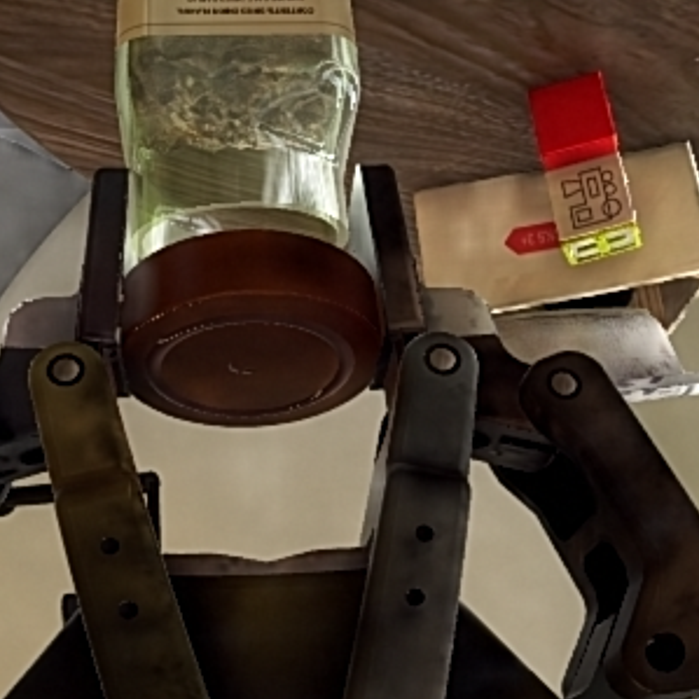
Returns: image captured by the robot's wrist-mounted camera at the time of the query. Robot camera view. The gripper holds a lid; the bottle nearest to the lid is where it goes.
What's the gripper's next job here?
Swing the lid's back end 18 degrees away from the viewer, pivoting on its leading end. Then push it straight on.
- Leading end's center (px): (246, 309)
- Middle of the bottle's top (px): (240, 244)
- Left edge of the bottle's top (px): (130, 248)
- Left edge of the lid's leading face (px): (115, 314)
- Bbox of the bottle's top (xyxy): [130, 201, 348, 278]
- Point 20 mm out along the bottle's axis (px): (245, 354)
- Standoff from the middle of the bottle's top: 12.1 mm
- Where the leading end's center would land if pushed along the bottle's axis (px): (243, 244)
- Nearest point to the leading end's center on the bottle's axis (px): (243, 309)
